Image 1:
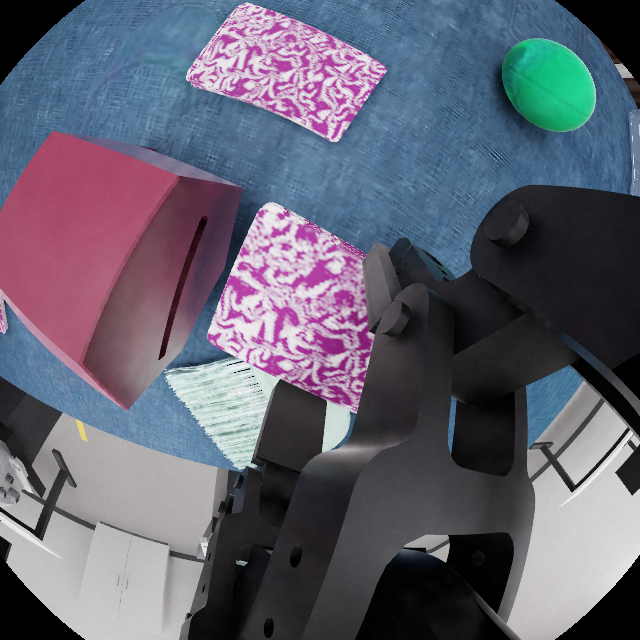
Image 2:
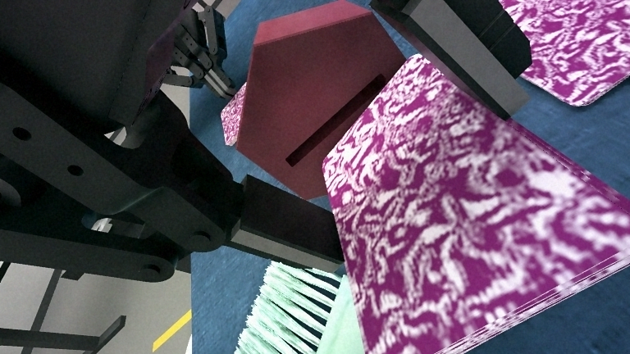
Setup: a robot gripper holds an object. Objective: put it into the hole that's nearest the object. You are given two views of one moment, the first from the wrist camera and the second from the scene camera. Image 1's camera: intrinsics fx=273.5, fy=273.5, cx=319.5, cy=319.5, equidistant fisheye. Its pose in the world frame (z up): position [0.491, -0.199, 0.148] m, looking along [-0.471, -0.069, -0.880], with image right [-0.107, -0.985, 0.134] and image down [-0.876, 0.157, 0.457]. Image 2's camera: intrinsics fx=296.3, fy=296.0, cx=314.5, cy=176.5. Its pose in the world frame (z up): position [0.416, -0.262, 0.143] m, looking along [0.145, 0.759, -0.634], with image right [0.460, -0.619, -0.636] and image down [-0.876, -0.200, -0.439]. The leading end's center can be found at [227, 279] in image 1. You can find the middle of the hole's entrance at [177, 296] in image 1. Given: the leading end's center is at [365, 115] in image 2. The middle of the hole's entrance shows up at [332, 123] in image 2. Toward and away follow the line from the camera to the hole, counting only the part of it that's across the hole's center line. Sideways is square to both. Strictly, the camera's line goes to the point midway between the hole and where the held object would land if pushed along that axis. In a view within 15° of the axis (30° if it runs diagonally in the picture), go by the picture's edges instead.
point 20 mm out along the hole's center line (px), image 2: [340, 143]

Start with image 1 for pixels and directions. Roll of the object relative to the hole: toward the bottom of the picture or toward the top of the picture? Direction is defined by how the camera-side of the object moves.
down

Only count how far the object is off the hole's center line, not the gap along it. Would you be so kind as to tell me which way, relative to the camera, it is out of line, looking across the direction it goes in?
Toward the camera

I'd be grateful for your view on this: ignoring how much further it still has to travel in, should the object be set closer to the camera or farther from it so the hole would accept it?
farther
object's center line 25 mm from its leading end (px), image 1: [294, 314]
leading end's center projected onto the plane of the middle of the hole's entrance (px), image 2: [357, 102]
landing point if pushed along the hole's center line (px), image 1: [189, 259]
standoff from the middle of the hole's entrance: 15.4 mm

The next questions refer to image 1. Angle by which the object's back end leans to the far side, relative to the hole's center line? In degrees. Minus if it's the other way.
3

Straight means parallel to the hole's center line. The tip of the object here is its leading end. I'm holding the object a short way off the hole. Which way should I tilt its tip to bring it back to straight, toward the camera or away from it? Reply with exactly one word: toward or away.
away
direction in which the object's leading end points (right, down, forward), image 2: [-0.12, -0.60, 0.79]
